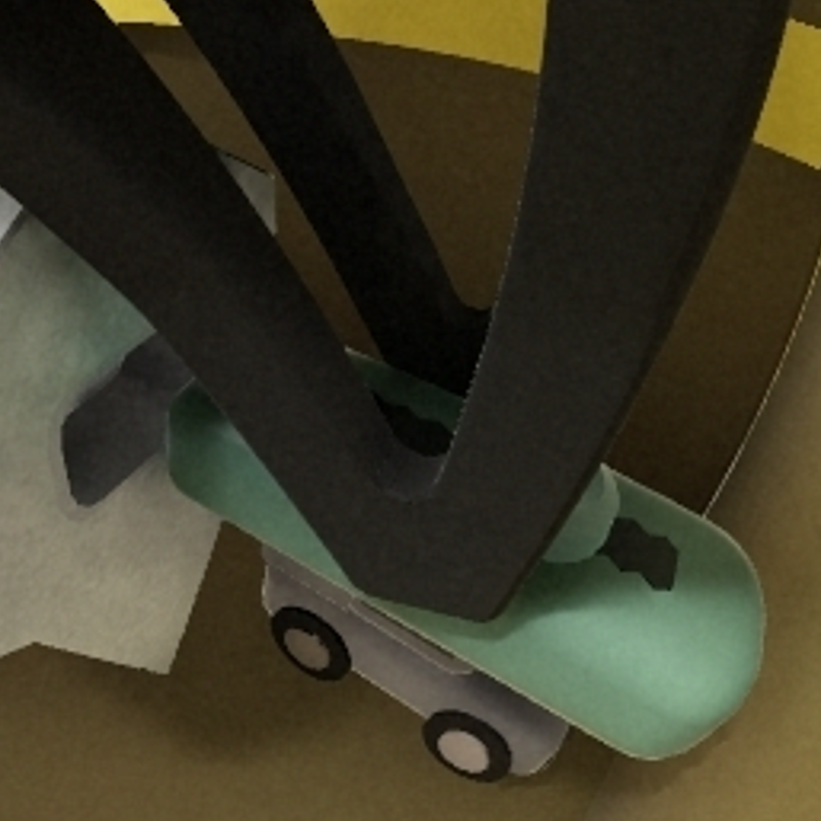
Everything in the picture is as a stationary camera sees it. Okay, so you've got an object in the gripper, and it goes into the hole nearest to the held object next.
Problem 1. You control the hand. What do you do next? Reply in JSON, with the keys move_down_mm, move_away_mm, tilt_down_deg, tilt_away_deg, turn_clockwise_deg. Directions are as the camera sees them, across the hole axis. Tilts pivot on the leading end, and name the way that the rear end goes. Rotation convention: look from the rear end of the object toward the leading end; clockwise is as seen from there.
{"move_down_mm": 4.1, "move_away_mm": -11.6, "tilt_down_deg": -3, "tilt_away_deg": -2, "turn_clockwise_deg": 0}
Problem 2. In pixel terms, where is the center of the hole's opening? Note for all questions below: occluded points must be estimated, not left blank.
(145, 404)
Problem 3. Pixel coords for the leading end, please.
(209, 392)
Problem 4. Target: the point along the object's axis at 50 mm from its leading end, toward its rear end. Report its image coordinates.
(594, 590)
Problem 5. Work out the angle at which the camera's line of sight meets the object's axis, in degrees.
64°
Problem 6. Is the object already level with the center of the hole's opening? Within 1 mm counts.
yes
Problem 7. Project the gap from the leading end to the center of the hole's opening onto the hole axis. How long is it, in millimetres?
0.6 mm
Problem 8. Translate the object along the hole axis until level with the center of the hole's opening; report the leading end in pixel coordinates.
(205, 391)
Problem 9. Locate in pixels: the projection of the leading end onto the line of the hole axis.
(149, 406)
